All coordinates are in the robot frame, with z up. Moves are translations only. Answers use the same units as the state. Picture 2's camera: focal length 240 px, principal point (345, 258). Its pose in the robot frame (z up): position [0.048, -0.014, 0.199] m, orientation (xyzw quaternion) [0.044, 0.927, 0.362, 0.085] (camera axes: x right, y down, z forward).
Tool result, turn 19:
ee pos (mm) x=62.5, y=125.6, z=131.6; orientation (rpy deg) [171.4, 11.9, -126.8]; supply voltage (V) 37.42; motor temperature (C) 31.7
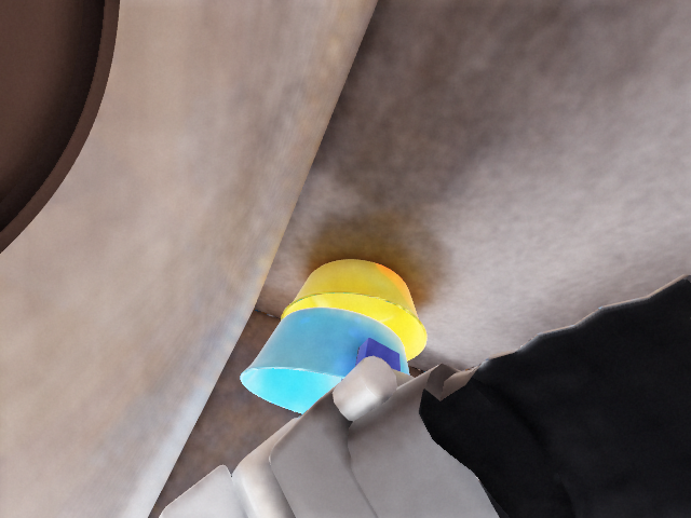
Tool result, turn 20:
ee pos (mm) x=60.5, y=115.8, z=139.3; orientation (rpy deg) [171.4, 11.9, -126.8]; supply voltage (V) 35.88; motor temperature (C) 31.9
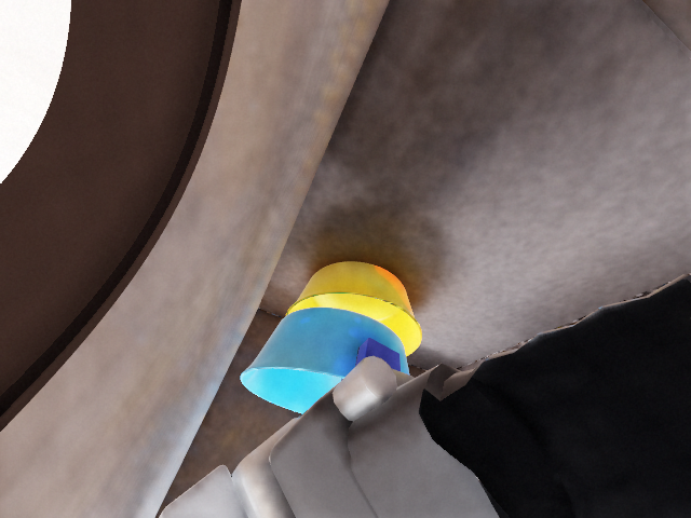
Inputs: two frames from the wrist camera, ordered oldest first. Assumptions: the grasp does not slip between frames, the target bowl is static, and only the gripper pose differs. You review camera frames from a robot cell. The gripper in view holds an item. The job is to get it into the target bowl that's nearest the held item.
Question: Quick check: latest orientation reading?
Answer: [171.4, 11.9, -126.8]
